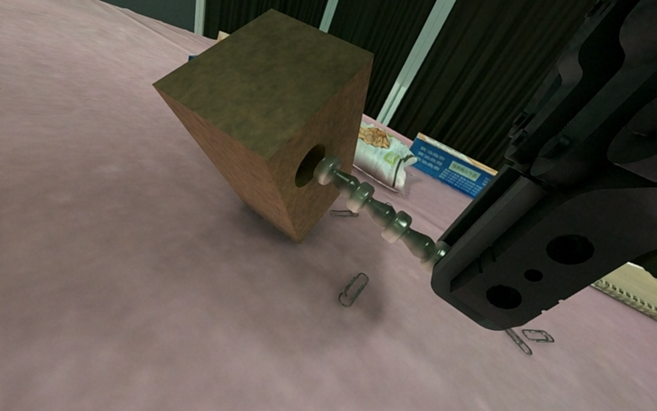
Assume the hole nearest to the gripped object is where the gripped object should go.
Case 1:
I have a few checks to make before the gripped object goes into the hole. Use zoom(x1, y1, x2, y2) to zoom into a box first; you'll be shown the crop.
zoom(240, 70, 430, 260)
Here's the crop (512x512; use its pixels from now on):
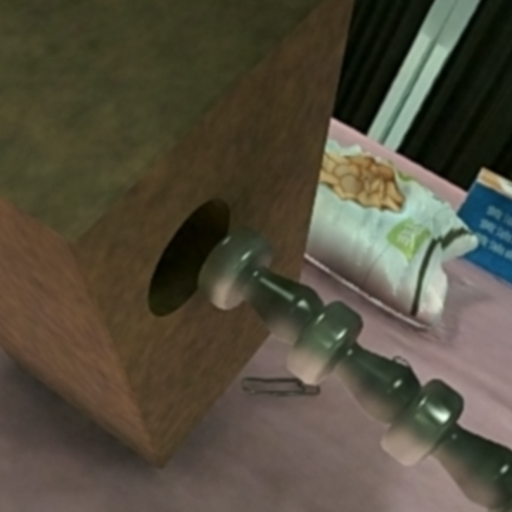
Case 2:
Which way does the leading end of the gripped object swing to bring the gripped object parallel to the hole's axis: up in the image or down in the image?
Down
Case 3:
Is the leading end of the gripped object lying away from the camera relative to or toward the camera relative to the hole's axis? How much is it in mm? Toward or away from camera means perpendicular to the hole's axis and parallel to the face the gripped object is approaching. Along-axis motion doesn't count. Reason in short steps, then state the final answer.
Leading end at (221, 257), hole at (190, 259)
Gap along the axis ≈ 1.8 mm
Pushed straight in, it lands at (211, 251)
Its miss has a component of 13.4 px away from the camera
Scale that way ≈ 2.77 px/mm
Offset = 13.4 / 2.77 = 4.8 mm
Answer: Away, 4.8 mm
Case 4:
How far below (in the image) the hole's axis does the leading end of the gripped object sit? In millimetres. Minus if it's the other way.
-2.4
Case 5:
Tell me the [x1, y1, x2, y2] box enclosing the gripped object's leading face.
[194, 222, 248, 291]
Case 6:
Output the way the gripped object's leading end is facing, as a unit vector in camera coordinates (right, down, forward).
[-0.76, -0.62, 0.19]
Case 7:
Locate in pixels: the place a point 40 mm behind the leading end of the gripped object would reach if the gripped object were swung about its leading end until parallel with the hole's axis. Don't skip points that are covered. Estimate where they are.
(479, 416)
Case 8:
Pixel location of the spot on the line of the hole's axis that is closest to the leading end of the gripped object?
(201, 266)
